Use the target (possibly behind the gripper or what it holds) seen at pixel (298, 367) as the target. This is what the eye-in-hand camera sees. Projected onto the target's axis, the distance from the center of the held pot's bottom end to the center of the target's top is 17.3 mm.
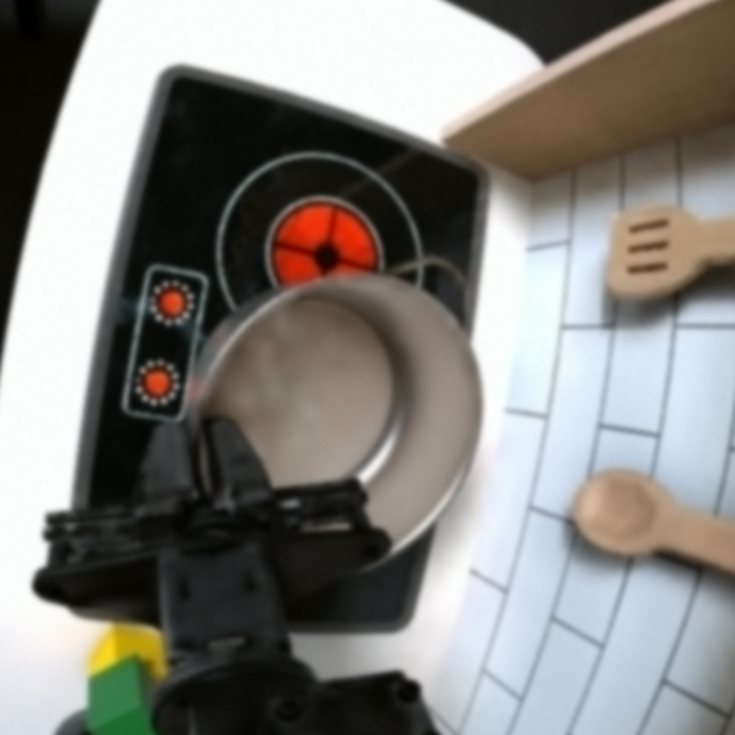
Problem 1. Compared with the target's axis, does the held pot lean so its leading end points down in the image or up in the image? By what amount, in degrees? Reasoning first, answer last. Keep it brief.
Leading end at (303, 400)
50 mm back along its center line: (351, 437)
If it were straight, that would be at (348, 411)
The difference has a component of 25.4 px down in the image
At about 2.7 px/mm, that's 25.4 / 2.7 = 9.4 mm
Its rear end leans asin(9.4 / 50) = 11° that way, so its leading end points up in the image
Answer: Up, 11 degrees

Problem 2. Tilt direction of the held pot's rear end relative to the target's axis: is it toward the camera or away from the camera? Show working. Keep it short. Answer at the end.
Leading end at (303, 400)
50 mm back along its center line: (351, 437)
If it were straight, that would be at (348, 411)
The difference has a component of 8.9 px away from the camera
At about 2.45 px/mm, that's 8.9 / 2.45 = 3.6 mm
Its rear end leans asin(3.6 / 50) = 4° that way, so its leading end points toward the camera
Answer: Away

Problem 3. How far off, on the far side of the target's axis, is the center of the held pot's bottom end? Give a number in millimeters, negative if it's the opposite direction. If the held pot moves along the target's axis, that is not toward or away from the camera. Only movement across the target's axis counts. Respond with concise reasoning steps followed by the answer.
Leading end at (303, 400), target at (298, 367)
Gap along the axis ≈ 17.3 mm
Pushed straight on, it lands at (291, 398)
Its miss has a component of 2.6 px toward the camera
Scale that way ≈ 1.97 px/mm
Offset = 2.6 / 1.97 = 1.3 mm
Answer: -1.3

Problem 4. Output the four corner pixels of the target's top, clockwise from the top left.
(174, 74), (480, 174), (400, 623), (77, 606)

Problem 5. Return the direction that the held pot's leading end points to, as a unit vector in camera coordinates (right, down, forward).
[-0.32, -0.29, 0.90]

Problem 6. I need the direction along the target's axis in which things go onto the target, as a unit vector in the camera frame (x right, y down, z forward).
[-0.28, -0.09, 0.96]

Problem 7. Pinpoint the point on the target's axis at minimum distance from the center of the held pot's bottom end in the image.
(311, 368)
